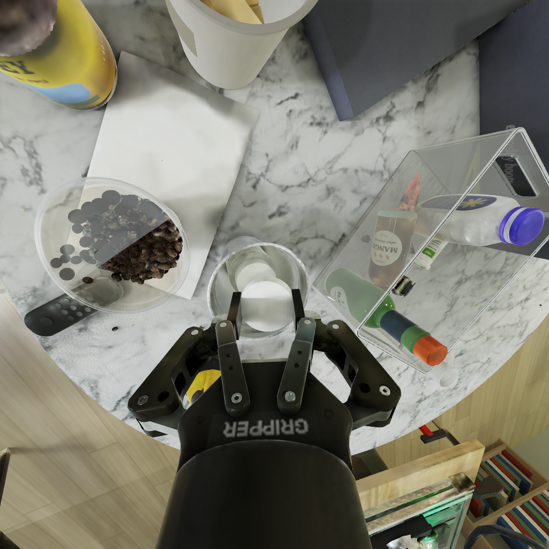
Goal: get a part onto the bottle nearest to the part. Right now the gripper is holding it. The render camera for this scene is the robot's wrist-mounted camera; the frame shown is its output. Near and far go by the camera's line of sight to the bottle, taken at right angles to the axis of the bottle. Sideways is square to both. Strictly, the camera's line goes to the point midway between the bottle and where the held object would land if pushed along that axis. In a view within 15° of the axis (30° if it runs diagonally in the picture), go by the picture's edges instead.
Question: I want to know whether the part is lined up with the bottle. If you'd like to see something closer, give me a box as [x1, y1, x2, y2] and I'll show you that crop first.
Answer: [200, 260, 300, 360]
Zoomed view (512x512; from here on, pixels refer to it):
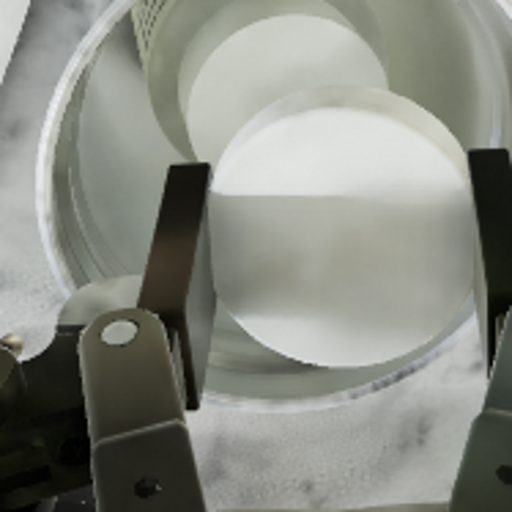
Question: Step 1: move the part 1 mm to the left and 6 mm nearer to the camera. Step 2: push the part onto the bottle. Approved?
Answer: No. Swing the part's rear end 12° to the right and 9° further from the camera, pivoting on its leading end. Then make that move, and guide it straight on.
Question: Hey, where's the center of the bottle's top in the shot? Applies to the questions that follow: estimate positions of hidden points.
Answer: (290, 113)
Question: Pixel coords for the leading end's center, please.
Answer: (344, 212)
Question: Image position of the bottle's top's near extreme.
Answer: (246, 25)
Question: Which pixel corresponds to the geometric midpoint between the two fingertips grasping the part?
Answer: (344, 195)
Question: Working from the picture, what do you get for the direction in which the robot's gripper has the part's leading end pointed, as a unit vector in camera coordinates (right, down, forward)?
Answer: [0.01, -0.29, 0.96]
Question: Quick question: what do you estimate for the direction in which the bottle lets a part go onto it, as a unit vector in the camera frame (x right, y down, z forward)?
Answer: [-0.25, -0.33, 0.91]
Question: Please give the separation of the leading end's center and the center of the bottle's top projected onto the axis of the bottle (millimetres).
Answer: 34 mm
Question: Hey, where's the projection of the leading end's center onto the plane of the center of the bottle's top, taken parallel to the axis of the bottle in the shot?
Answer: (307, 138)
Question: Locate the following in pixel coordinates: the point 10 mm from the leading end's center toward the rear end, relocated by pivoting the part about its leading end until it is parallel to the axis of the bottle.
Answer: (358, 238)
